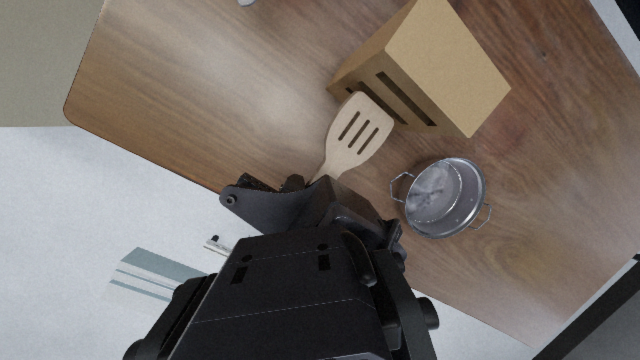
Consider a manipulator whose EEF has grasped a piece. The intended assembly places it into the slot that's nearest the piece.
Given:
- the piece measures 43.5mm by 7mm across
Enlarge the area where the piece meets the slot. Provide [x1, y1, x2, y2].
[310, 50, 440, 180]
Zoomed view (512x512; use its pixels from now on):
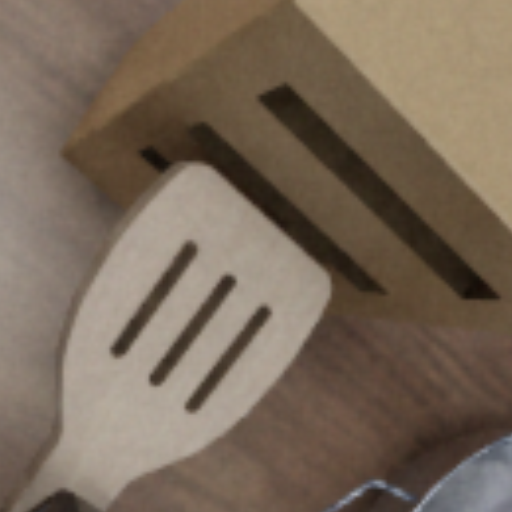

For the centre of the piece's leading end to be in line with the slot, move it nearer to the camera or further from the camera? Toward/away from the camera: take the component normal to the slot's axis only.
Nearer

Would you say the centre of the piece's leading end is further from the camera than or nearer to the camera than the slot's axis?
Further

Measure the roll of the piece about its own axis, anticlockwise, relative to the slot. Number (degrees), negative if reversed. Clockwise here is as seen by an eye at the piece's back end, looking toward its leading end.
-6

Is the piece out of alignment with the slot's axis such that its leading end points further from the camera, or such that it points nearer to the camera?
Nearer

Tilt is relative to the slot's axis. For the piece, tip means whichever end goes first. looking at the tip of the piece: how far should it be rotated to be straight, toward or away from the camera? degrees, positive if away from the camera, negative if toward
+7°
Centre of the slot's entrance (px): (289, 213)
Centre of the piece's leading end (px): (264, 217)
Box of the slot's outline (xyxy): [184, 120, 389, 294]
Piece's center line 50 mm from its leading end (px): (102, 436)
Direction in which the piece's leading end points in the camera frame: [0.57, -0.77, -0.27]
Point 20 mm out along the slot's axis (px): (218, 309)
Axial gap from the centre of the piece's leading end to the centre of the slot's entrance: 1.1 mm
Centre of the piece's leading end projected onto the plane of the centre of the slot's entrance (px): (267, 212)
